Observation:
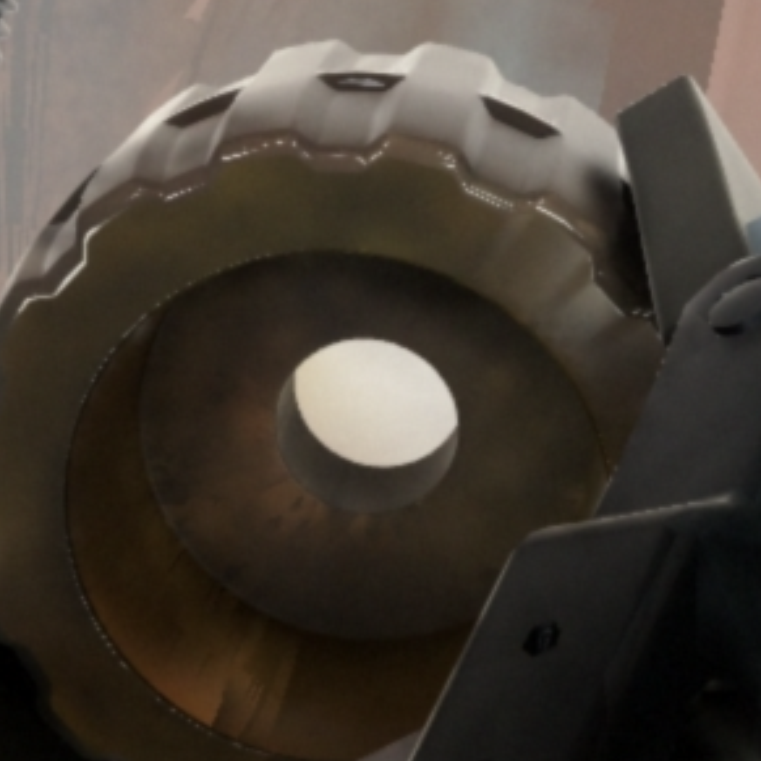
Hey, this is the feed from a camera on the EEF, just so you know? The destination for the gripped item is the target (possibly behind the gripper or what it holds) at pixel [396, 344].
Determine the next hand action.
Swing the gripped item's rear end 6.9° toward the top of the picture, pivoting on its leading end. Shift the gripped item 0.9 mm right and 2.3 mm toward the top of the picture. Then slide it straight on.
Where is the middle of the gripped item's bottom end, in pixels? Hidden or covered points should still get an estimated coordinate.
x=381, y=381
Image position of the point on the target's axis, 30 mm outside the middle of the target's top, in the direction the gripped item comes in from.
x=367, y=415
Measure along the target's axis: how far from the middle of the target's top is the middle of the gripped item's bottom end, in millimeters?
Hard to tell when looking along the axis: probably 0 to 9 mm. A look from the side would settle it.
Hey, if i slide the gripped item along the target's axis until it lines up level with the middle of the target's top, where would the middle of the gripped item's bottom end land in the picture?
x=386, y=369
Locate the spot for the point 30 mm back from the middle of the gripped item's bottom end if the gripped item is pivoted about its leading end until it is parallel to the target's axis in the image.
x=349, y=461
